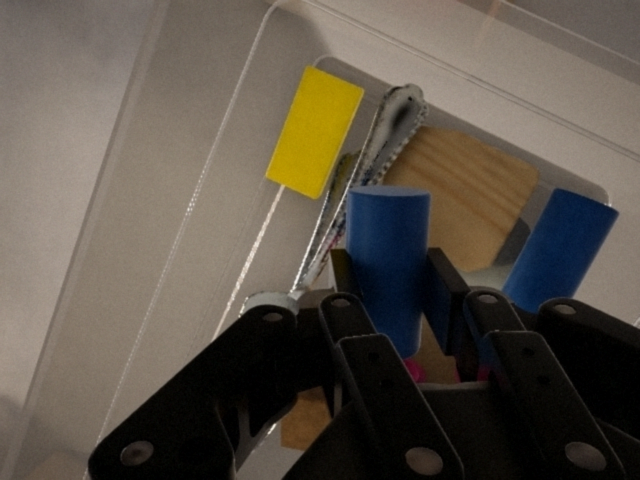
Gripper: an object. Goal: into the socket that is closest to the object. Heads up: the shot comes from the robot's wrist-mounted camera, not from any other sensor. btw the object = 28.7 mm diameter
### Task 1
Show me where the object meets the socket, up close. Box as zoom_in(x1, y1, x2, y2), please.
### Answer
zoom_in(190, 130, 530, 470)
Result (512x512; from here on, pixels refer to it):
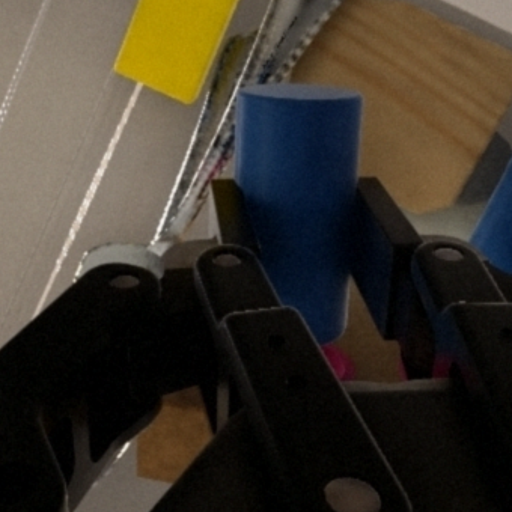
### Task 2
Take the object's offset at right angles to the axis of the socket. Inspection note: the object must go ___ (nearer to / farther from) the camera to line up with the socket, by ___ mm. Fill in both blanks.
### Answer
Farther from, 2.0 mm
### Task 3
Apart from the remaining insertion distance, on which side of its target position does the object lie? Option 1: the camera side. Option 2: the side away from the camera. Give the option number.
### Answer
1
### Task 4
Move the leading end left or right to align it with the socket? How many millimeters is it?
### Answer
left, 0.1 mm
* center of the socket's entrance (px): (284, 362)
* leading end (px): (287, 322)
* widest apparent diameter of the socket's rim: 119 px
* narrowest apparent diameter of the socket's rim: 58 px
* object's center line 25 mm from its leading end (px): (292, 226)
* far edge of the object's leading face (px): (288, 298)
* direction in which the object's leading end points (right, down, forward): [-0.02, 0.97, 0.24]
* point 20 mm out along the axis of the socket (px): (288, 288)
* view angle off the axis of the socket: 62°
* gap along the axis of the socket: 11.9 mm
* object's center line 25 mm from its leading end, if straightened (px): (292, 226)
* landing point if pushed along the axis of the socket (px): (284, 366)
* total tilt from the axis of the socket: 1°
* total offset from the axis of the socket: 2.0 mm
